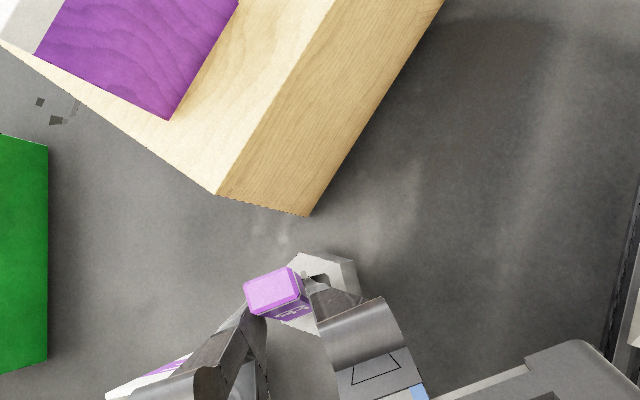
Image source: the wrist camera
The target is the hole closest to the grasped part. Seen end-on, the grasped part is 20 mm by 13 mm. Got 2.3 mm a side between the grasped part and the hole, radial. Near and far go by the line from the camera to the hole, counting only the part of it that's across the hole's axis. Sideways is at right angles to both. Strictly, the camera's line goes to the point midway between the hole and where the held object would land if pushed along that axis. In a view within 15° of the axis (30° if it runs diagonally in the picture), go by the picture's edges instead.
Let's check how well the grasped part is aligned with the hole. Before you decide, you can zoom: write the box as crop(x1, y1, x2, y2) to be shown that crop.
crop(220, 220, 380, 380)
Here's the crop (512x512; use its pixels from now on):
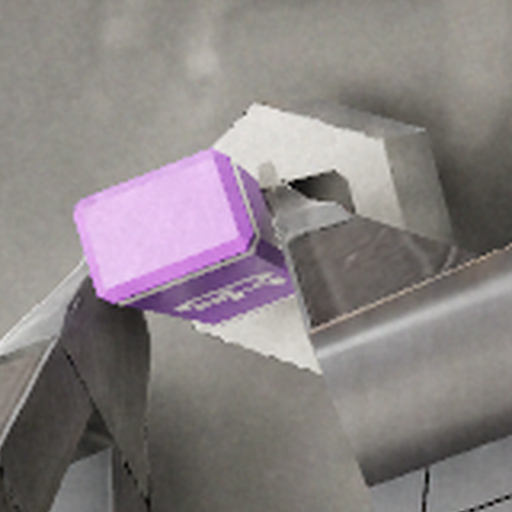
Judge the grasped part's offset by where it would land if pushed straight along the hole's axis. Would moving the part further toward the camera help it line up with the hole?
Yes
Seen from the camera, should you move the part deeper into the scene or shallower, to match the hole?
Shallower
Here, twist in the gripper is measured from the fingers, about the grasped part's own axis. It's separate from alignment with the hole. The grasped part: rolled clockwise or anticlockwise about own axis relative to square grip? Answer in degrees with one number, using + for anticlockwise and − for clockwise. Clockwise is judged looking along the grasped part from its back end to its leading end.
1
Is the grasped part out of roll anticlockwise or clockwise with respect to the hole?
Anticlockwise
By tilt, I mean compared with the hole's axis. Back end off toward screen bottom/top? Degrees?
Toward screen top, 9°
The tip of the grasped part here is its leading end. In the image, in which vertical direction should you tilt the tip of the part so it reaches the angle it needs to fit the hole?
Up
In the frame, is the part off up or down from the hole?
down
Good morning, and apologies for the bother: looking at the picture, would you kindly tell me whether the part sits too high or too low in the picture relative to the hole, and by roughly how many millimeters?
Too low, by 2.9 mm
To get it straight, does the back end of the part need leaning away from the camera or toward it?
Away from the camera
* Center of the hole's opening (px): [288, 235]
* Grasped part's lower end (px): [257, 269]
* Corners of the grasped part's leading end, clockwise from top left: [189, 254], [301, 210], [328, 285], [213, 330]
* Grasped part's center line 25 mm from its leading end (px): [226, 254]
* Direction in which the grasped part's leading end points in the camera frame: [0.14, 0.32, 0.94]
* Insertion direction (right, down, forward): [0.23, 0.11, 0.97]
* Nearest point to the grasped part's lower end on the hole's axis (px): [280, 239]
